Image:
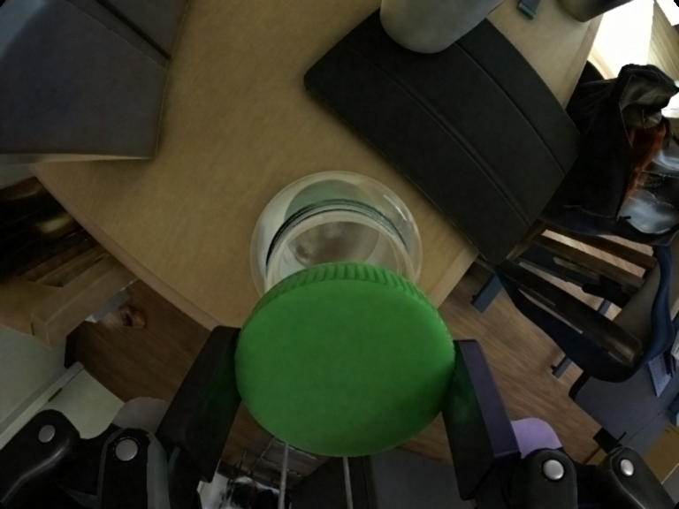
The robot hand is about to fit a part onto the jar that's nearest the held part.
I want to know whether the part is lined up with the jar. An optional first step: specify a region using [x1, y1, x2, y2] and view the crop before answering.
[170, 150, 510, 490]
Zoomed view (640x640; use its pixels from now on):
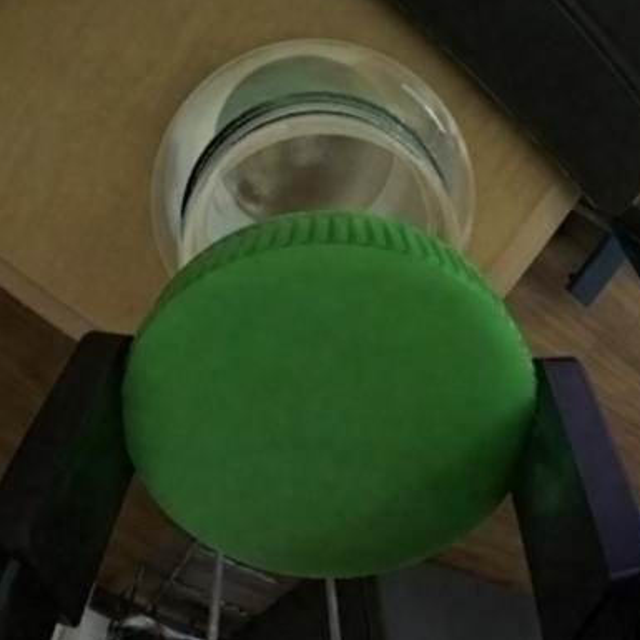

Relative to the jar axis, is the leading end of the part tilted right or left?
Right

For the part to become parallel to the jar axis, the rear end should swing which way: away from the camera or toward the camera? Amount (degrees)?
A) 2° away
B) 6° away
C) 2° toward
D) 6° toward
A

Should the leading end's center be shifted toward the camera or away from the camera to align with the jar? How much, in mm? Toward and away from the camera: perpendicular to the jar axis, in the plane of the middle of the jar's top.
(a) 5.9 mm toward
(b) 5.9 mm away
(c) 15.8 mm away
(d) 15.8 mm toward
d

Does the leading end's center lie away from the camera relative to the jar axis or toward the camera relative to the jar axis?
Away

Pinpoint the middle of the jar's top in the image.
(323, 270)

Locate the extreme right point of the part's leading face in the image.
(519, 376)

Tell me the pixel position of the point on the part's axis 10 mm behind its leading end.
(328, 440)

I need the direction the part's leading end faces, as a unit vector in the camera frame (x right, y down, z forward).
[0.02, -0.20, 0.98]

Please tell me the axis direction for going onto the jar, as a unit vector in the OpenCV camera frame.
[-0.05, -0.23, 0.97]

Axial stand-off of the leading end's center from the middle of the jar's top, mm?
14.6 mm

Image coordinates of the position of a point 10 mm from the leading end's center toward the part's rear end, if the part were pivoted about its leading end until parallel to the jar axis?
(333, 442)

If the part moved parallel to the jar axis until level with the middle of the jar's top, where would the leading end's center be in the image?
(323, 355)
